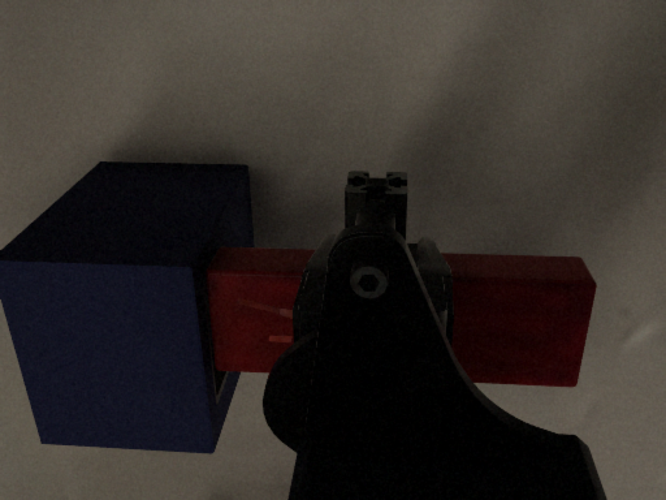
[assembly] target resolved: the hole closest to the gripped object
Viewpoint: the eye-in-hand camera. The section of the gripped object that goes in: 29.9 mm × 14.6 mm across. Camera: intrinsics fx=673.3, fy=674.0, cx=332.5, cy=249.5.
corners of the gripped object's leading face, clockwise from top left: [218, 245], [225, 340], [212, 371], [204, 270]
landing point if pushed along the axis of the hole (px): [212, 308]
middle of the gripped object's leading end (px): [215, 308]
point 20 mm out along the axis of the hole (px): [293, 331]

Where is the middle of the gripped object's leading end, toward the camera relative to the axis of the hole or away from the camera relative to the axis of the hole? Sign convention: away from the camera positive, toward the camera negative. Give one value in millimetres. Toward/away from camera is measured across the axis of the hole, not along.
-7.7

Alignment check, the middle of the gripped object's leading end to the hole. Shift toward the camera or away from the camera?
away
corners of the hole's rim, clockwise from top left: [221, 258], [231, 358], [216, 397], [204, 292]

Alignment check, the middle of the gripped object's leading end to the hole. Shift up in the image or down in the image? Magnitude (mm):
5.1 mm down

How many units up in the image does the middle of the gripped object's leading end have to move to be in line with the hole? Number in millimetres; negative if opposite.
-5.1
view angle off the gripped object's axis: 76°
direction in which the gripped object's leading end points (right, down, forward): [-1.00, -0.05, 0.08]

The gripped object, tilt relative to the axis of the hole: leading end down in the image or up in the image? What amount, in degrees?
1° up

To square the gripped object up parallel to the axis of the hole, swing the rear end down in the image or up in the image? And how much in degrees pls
1° up

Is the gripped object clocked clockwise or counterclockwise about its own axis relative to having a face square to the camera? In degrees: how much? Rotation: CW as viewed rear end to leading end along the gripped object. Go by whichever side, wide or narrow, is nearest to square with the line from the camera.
31° counterclockwise
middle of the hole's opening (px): [219, 328]

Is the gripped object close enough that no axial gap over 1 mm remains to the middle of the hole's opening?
yes

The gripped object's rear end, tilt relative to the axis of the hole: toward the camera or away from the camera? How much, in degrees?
0°
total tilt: 1°
